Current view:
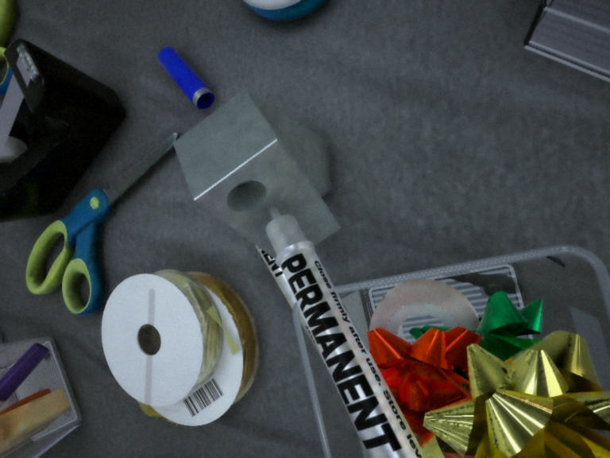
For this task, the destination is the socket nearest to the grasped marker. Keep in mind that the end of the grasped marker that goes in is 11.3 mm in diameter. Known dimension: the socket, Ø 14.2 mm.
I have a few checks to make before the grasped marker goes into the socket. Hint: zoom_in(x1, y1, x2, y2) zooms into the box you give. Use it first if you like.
zoom_in(200, 160, 350, 310)
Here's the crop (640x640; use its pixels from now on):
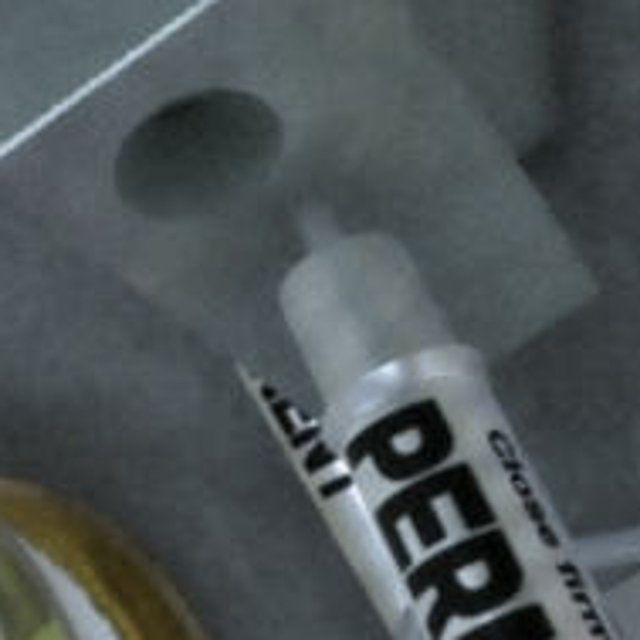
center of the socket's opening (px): (200, 157)
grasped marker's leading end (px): (306, 204)
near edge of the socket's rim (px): (168, 101)
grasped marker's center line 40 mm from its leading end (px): (510, 613)
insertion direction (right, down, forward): [-0.42, -0.72, 0.55]
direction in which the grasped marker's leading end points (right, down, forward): [-0.41, -0.76, 0.49]
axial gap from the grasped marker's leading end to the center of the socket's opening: 1.9 mm
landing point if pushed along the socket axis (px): (297, 189)
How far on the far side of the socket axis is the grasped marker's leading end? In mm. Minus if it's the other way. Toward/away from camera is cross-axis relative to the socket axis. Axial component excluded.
9.1
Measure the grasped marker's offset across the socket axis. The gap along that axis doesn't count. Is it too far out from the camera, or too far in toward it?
Too far out from the camera, 9.1 mm.
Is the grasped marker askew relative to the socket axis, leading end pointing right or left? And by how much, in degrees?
right, 1°
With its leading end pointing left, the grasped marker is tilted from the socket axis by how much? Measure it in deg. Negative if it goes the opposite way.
-1
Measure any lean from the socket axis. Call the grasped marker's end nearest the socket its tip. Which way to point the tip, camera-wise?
Away from the camera.
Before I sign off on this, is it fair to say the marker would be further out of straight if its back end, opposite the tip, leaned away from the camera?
Yes
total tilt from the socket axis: 4°
